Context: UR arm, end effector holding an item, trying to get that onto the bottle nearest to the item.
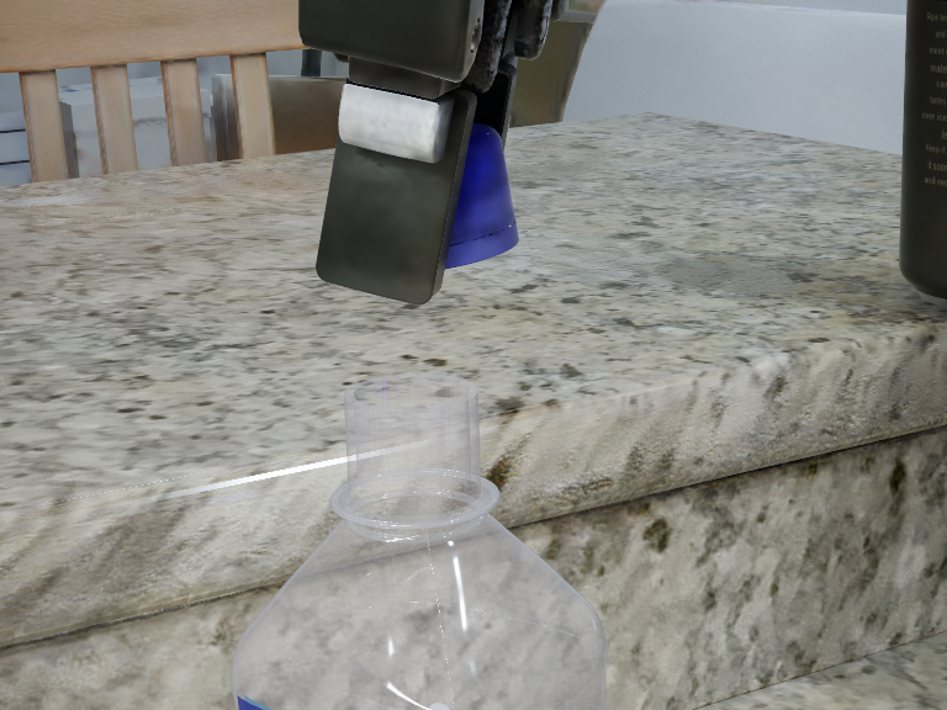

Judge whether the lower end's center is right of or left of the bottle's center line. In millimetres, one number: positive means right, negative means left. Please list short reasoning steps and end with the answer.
Lower end at (435, 254), bottle at (411, 392)
Gap along the axis ≈ 26.2 mm
Pushed straight on, it lands at (440, 391)
Its miss has a component of 29.3 px right
Scale that way ≈ 5.33 px/mm
Offset = 29.3 / 5.33 = 5.5 mm
So: 5.5
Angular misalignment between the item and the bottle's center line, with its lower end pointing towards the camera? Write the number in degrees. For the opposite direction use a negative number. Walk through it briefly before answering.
If it were straight, the item would be seen about 78° from end-on
It's seen about 79° from end-on
Its tail end leans 79 - 78 = 1° away from the camera, so its lower end points towards the camera
So: 1
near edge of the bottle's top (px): (411, 411)
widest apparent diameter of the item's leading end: 169 px
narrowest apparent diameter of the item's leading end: 32 px
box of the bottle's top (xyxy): [344, 373, 477, 411]
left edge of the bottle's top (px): (343, 394)
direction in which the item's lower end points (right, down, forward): [0.16, 0.96, 0.24]
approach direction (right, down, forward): [0.03, 0.96, 0.26]
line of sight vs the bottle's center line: 74 deg
